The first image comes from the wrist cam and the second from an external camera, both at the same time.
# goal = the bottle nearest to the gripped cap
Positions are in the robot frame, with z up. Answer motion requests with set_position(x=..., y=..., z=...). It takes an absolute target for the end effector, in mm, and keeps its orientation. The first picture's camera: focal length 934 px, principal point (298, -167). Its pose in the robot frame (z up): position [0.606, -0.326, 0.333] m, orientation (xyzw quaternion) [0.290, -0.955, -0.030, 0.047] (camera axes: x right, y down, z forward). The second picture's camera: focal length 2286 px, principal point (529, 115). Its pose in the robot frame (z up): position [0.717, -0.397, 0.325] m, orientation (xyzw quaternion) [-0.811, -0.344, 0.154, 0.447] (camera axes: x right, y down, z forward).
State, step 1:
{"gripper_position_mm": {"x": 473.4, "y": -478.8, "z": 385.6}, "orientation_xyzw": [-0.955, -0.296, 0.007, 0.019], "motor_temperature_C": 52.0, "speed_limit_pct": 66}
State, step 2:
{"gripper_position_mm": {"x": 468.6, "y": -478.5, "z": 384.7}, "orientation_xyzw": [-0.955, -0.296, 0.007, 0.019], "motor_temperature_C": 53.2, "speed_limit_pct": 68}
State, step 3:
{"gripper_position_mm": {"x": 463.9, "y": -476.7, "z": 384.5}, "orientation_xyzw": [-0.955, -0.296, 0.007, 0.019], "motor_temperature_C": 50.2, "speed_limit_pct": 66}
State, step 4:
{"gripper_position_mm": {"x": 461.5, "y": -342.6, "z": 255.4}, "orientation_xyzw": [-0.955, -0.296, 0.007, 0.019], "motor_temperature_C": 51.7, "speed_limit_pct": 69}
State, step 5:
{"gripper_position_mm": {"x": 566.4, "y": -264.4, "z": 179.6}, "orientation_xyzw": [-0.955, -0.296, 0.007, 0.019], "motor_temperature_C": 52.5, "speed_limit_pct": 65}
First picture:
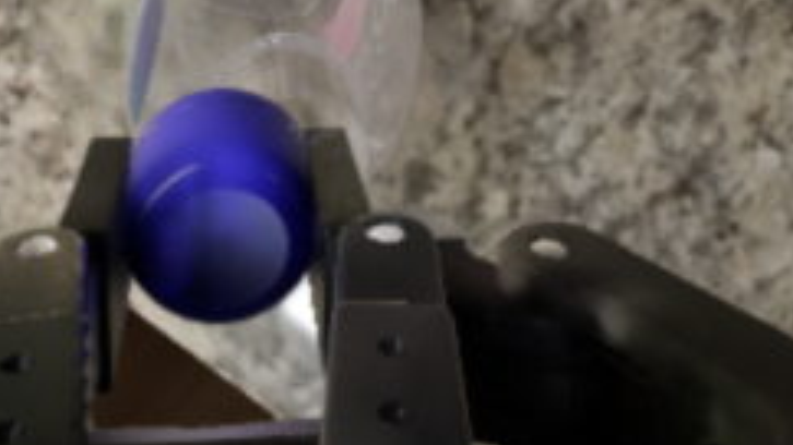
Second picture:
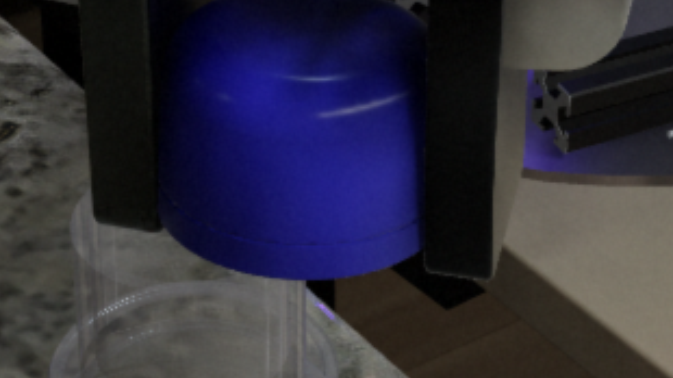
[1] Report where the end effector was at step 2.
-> {"x": 468.6, "y": -478.5, "z": 384.7}
